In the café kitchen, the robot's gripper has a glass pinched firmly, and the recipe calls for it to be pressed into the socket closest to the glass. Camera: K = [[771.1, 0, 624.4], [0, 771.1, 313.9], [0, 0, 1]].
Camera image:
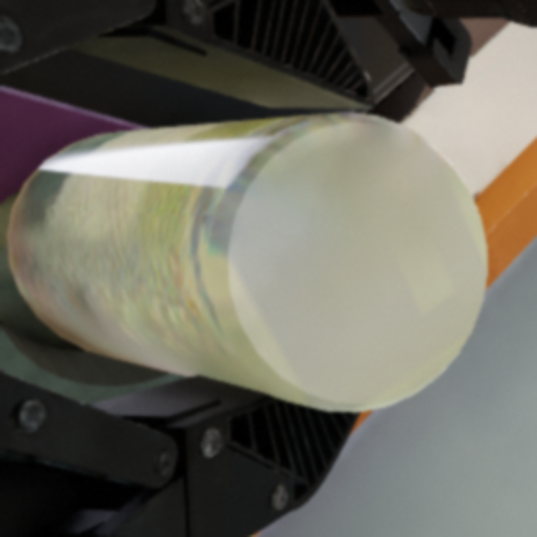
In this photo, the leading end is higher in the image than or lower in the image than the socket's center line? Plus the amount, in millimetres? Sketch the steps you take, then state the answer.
Leading end at (151, 247), socket at (126, 287)
Gap along the axis ≈ 29.3 mm
Pushed straight in, it lands at (122, 227)
Its miss has a component of 59.4 px up in the image
Scale that way ≈ 3.02 px/mm
Offset = 59.4 / 3.02 = 19.7 mm
Answer: 19.7 mm higher
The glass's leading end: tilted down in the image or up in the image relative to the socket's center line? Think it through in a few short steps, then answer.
Leading end at (151, 247)
50 mm back along its center line: (214, 252)
If it were straight, that would be at (213, 291)
The difference has a component of 35.7 px up in the image
At about 3.8 px/mm, that's 35.7 / 3.8 = 9.4 mm
Its back end leans asin(9.4 / 50) = 11° that way, so its leading end points down in the image
Answer: down
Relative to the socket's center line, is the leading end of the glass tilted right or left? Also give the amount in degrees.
3° left
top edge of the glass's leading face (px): (114, 131)
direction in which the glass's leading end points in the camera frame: [-0.73, -0.08, 0.67]
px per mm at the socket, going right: 3.5
